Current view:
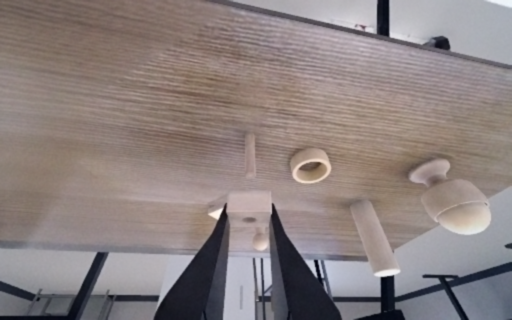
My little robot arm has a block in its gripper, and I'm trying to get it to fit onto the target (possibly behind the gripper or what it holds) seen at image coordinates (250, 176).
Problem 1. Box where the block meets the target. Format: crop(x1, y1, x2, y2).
crop(200, 150, 300, 250)
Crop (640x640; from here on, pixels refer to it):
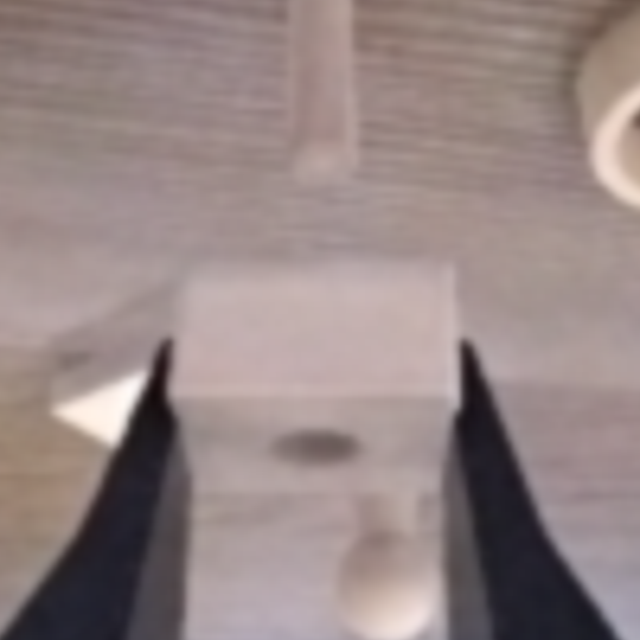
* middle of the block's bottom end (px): (317, 318)
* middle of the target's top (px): (322, 166)
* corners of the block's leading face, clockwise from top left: (176, 258), (456, 257), (438, 369), (197, 370)
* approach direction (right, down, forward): [-0.03, -0.73, 0.68]
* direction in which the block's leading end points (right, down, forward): [-0.01, -0.80, 0.60]
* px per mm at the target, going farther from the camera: 5.0
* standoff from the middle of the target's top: 2.05 cm
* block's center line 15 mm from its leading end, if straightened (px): (318, 437)
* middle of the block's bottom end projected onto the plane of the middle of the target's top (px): (316, 178)
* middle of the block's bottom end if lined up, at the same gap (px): (323, 306)
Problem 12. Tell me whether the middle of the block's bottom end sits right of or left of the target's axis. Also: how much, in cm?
left, 0.07 cm
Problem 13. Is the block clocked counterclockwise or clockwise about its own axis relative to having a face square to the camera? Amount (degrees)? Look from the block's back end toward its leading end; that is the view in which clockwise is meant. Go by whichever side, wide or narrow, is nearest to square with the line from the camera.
counterclockwise, 1 degree
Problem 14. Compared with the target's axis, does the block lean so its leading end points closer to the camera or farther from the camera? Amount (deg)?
closer, 6 degrees
